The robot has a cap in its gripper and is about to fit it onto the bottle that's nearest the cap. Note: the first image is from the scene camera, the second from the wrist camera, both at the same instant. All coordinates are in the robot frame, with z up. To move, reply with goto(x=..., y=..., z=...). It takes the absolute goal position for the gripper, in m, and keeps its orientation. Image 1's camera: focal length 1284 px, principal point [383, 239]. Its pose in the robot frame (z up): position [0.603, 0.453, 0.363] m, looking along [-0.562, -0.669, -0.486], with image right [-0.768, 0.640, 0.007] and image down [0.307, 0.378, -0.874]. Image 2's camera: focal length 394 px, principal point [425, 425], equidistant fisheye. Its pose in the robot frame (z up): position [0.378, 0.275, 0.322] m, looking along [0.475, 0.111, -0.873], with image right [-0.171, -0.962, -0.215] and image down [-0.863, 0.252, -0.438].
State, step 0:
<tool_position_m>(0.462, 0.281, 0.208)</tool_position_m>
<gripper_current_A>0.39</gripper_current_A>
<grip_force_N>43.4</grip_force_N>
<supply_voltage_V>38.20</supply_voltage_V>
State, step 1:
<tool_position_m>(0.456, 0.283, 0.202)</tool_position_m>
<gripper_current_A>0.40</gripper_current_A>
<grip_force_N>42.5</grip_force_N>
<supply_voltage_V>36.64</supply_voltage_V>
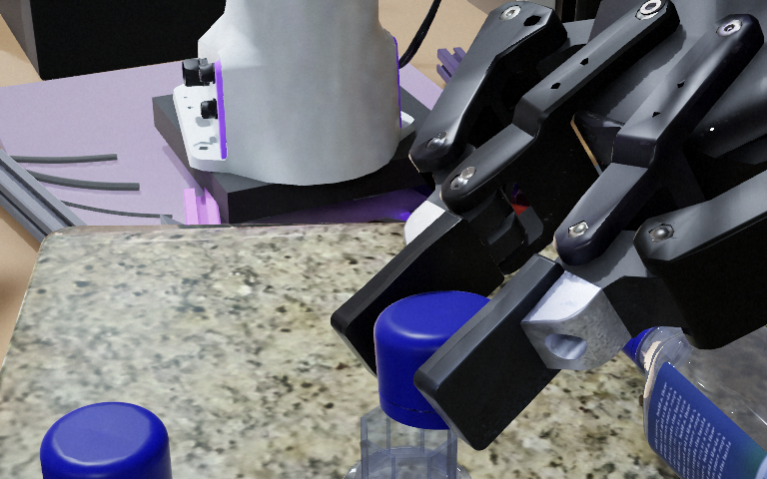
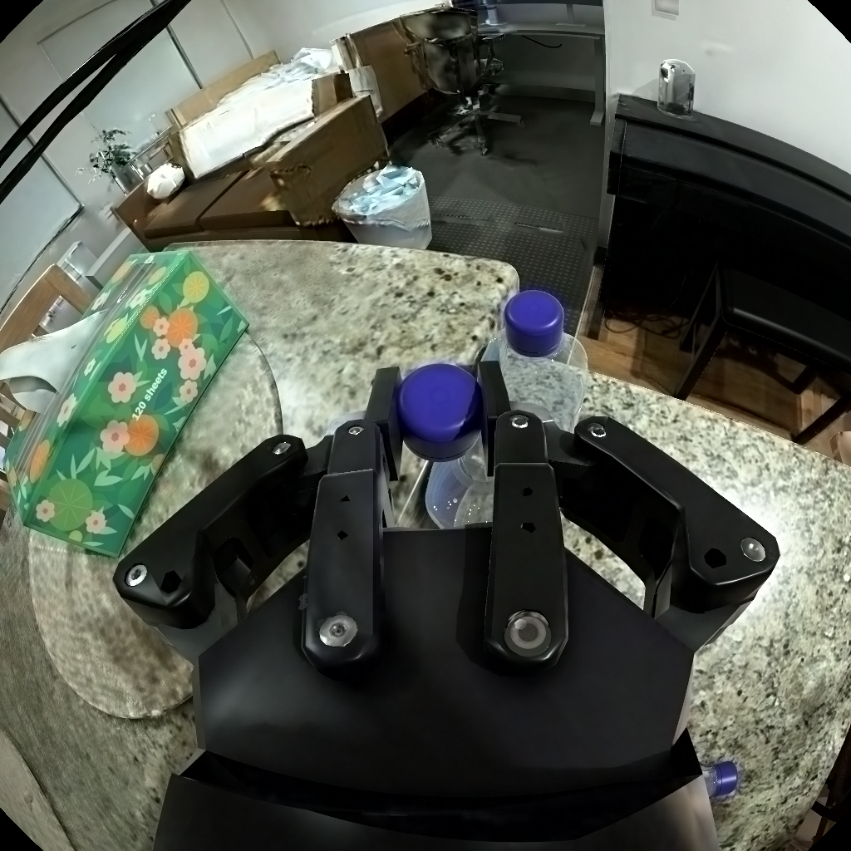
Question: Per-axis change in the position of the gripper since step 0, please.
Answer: (-0.006, 0.002, -0.006)
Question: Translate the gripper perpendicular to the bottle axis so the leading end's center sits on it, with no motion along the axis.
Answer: goto(x=0.454, y=0.268, z=0.202)
